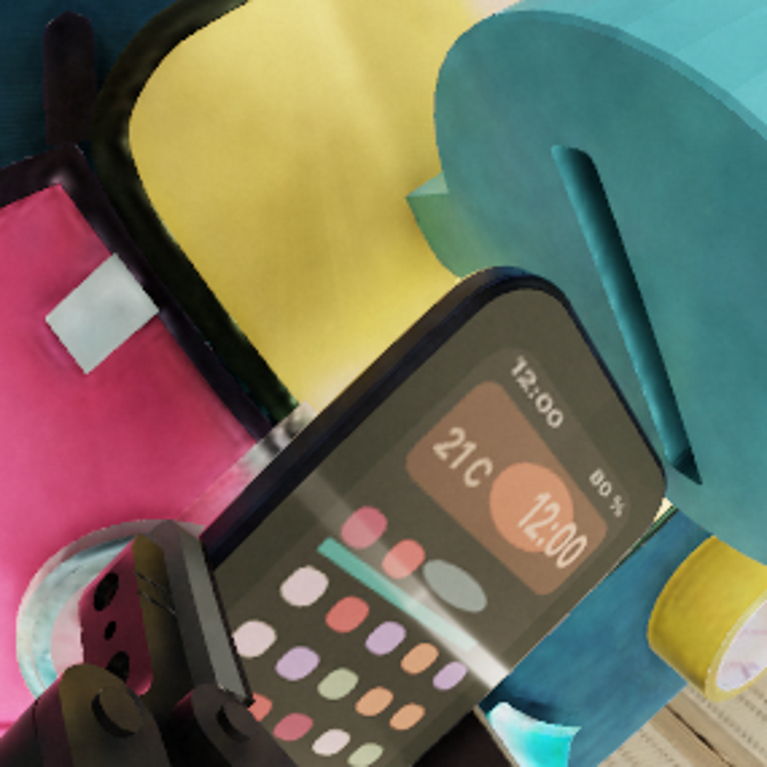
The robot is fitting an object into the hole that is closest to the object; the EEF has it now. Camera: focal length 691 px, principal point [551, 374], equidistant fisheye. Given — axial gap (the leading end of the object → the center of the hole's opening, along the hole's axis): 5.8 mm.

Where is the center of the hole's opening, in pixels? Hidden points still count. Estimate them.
[640, 343]
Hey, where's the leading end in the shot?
[613, 385]
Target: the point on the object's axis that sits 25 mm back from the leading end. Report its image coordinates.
[528, 471]
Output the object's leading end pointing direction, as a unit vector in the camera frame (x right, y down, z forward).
[0.69, -0.69, 0.21]
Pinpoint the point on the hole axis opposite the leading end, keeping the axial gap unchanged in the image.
[619, 361]
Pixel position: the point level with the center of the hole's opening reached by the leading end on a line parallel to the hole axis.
[632, 368]
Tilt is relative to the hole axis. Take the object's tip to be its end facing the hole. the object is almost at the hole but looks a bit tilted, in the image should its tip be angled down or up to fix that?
its tip should be angled down.
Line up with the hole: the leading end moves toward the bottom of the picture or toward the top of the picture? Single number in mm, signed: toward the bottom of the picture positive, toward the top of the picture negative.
-2.8
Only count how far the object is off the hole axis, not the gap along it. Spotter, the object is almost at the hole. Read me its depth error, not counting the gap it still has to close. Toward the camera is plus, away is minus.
-11.8 mm
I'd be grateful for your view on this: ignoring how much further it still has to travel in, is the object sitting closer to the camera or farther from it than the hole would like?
farther
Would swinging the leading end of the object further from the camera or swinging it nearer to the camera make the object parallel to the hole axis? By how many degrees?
4.1° further
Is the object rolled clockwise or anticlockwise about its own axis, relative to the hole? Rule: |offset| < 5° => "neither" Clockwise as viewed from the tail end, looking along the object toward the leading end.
neither
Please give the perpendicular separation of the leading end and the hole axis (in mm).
12.1
